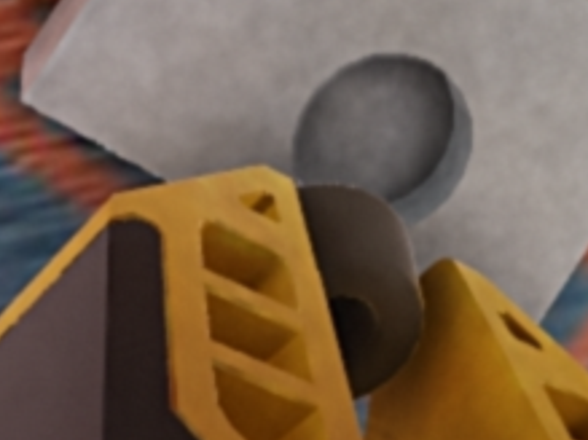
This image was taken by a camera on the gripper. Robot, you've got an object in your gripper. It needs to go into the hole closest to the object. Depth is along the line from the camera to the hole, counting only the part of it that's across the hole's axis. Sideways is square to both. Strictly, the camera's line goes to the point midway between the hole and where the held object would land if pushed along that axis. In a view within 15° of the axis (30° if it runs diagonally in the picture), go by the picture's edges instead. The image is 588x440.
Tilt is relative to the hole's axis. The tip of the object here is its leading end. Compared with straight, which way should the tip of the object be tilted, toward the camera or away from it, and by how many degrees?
Away from the camera, 13°

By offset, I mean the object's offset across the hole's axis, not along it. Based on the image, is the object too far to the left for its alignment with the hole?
Yes

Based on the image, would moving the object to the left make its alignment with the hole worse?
Yes

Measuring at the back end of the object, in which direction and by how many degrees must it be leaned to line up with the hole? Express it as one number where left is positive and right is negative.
-9°

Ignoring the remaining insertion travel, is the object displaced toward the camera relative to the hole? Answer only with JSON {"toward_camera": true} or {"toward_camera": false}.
{"toward_camera": false}

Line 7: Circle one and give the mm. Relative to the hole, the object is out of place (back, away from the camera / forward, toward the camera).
Back, away from the camera, 2.8 mm
